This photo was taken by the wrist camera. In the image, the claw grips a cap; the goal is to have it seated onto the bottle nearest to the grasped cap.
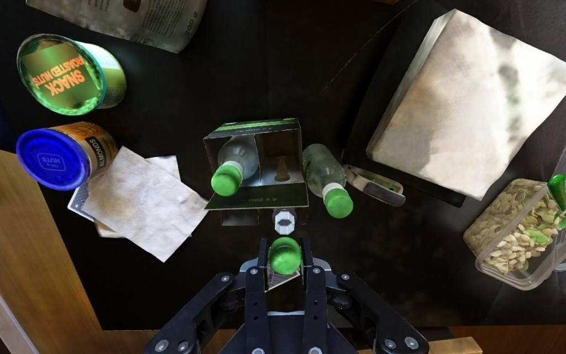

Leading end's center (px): (285, 251)
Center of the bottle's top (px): (284, 226)
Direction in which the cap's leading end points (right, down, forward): [0.00, -0.11, 0.99]
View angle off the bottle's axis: 34 deg
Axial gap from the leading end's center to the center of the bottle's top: 34.6 mm
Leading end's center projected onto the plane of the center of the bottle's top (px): (284, 228)
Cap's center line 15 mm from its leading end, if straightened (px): (285, 263)
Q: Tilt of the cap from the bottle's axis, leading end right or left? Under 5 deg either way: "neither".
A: neither
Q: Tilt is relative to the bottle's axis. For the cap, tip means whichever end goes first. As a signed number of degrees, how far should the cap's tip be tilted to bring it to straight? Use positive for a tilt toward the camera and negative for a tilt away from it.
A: +15°
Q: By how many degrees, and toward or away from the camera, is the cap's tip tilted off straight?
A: 15 degrees, away from the camera.
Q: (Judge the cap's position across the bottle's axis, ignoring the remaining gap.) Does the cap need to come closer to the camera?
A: Yes.
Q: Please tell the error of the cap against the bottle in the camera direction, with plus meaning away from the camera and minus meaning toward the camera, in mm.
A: +1.8 mm
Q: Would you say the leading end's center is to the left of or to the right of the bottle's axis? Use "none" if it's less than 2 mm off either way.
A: none
